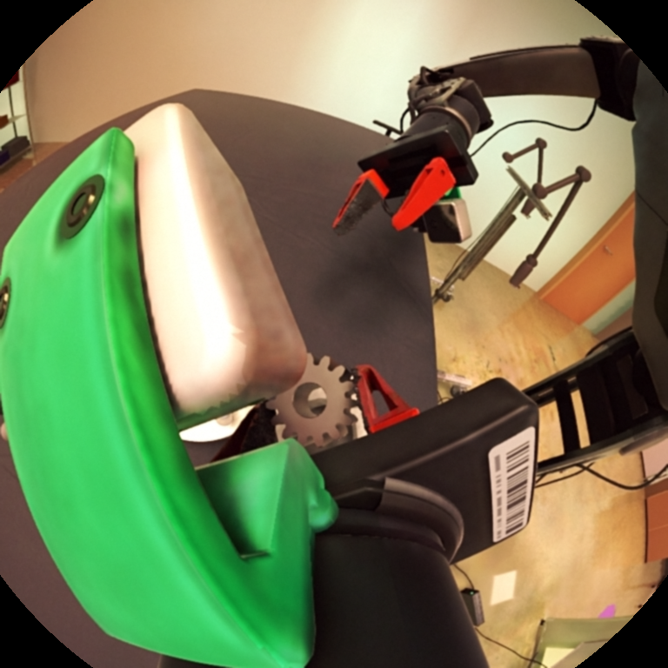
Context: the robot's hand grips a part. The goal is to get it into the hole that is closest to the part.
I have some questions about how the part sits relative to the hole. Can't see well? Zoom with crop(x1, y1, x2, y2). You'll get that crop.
crop(240, 330, 410, 500)
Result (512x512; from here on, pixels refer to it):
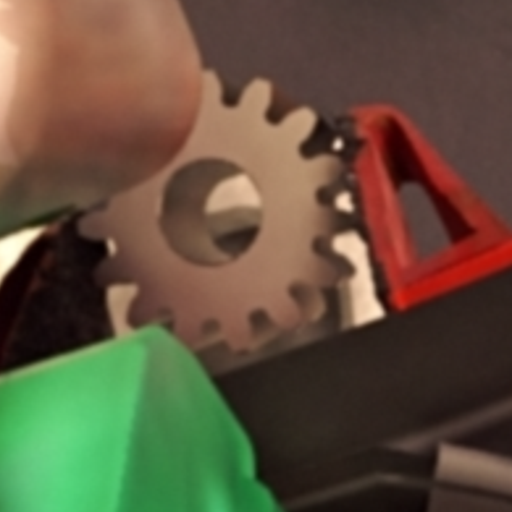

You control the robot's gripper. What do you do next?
Swing the part's rear end 6° up in the image, pivoting on its leading end. Move the part 11.9 mm left and 15.9 mm down in the image. Then guide it straight in.
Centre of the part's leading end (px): [247, 216]
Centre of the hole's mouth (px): [242, 314]
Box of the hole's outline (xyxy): [149, 219, 341, 410]
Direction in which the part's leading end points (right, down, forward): [0.18, 0.26, 0.95]
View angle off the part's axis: 13°

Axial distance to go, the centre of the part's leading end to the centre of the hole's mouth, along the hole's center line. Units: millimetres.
Unclear when looking along the axis: roughly 35 to 55 mm. A look from the side would help.
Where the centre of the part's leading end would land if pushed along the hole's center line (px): [295, 243]
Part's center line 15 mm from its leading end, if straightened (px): [224, 203]
